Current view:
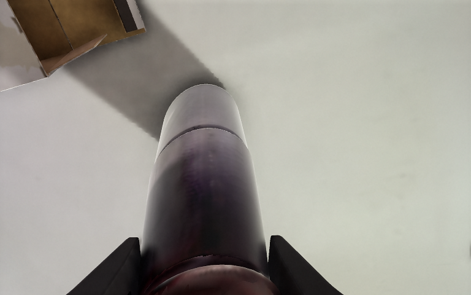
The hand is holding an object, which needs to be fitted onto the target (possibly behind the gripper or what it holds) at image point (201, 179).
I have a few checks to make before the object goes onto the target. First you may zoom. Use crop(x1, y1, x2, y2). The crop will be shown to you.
crop(80, 45, 330, 295)
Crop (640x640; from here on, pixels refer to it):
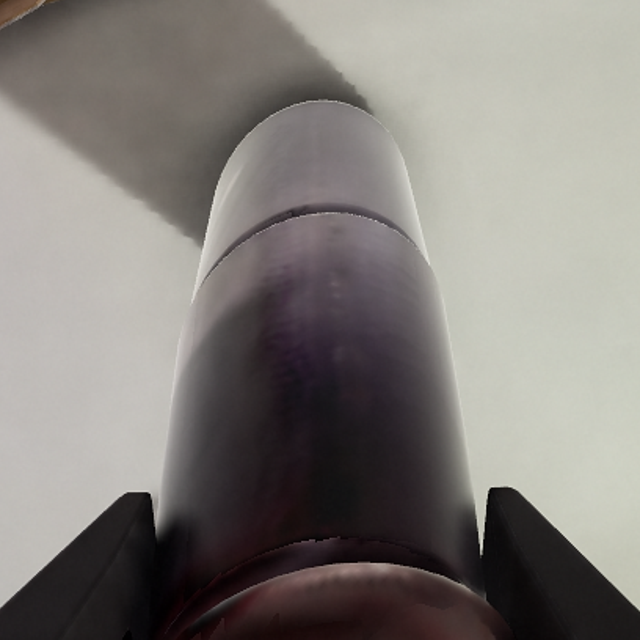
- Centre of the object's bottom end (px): (311, 355)
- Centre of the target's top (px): (311, 345)
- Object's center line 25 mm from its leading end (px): (313, 465)
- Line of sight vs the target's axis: 33°
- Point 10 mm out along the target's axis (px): (311, 382)
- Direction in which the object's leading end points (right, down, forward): [-0.09, -0.49, 0.87]
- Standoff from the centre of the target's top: 5.4 mm
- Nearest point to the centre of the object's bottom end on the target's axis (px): (311, 365)
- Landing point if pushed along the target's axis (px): (311, 335)

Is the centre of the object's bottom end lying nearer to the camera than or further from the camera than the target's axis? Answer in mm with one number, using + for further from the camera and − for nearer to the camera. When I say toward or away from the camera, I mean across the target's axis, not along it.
-1.8

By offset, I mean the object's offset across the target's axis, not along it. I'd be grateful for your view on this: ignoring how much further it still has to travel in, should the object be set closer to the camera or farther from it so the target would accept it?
farther

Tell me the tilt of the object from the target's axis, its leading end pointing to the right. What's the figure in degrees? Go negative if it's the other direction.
0
